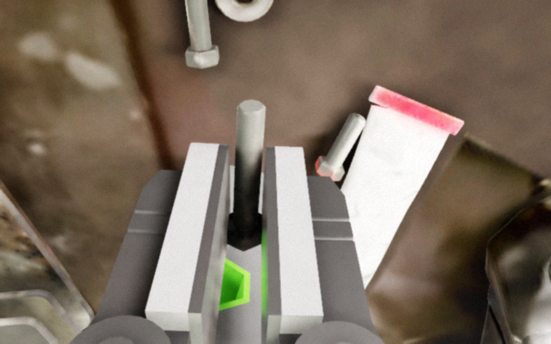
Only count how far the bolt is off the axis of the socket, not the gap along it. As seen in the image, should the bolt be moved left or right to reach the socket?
Left
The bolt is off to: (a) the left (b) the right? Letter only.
b
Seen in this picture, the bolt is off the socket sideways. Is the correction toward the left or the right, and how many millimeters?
Toward the left, 2 mm
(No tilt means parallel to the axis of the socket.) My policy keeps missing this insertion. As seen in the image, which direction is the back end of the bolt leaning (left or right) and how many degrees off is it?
Left, 12.7 degrees
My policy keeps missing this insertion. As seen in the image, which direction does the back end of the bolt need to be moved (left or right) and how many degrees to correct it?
Right, 12.7 degrees
